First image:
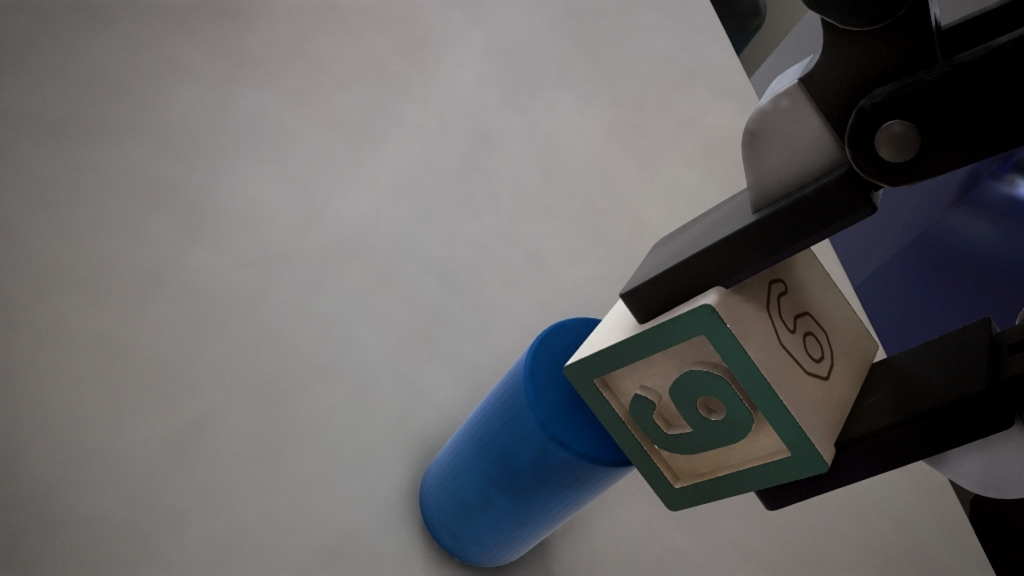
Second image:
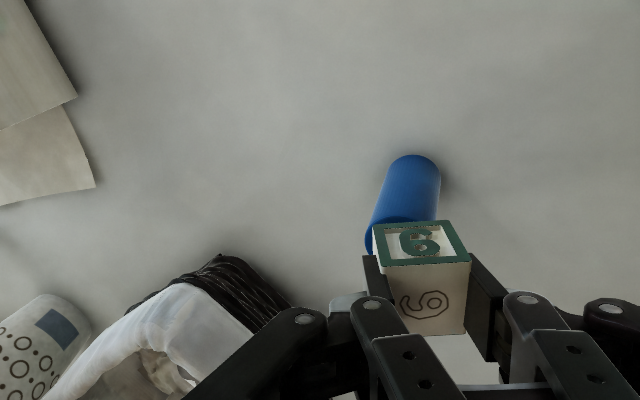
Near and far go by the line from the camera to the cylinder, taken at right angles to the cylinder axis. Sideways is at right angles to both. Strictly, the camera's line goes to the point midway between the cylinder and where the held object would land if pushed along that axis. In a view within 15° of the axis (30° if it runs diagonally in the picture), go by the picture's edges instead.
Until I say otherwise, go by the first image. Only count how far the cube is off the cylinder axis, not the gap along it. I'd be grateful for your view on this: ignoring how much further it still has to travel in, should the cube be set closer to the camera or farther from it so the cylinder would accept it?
closer
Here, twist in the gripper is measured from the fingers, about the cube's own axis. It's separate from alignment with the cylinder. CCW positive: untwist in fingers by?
-2°
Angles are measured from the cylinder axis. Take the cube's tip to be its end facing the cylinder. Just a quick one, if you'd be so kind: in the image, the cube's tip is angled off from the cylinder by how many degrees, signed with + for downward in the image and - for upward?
-15°
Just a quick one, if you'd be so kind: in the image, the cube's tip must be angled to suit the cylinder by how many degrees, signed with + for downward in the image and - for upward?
+15°
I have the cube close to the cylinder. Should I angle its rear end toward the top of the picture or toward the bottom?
Top
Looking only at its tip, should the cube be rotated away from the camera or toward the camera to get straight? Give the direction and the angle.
Away from the camera, 9°
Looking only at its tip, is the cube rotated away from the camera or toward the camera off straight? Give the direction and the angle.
Toward the camera, 9°
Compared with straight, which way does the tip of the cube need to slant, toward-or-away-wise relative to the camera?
Away from the camera
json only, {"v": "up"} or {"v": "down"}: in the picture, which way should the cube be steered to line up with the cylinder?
{"v": "up"}
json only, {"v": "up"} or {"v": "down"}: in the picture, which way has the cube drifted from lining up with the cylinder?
{"v": "down"}
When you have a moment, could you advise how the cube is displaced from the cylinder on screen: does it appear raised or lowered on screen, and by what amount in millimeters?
Lowered, 6 mm
